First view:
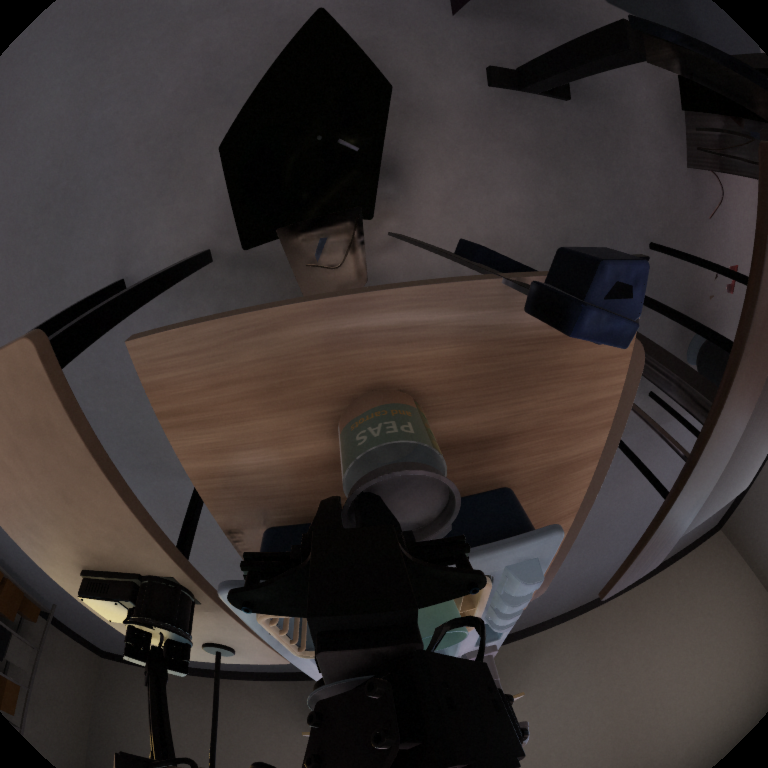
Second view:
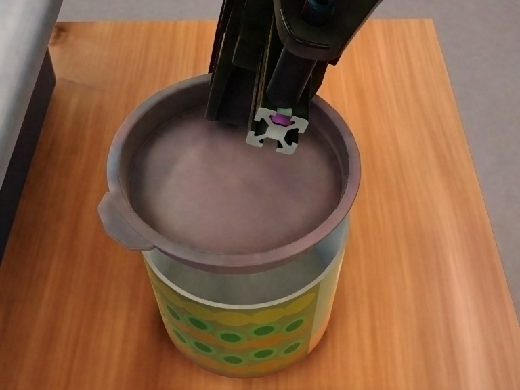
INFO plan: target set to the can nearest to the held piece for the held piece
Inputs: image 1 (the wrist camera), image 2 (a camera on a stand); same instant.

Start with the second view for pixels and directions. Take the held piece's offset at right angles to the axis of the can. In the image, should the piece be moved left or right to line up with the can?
Right
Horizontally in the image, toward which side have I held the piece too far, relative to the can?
The left.
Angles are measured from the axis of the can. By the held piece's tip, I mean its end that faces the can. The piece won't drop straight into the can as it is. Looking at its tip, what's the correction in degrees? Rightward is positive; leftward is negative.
+2°
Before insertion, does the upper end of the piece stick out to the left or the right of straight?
right
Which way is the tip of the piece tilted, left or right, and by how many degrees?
Left, 2 degrees
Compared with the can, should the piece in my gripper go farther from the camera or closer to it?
It should go closer to the camera.
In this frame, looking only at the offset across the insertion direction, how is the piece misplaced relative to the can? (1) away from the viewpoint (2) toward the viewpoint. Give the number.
1
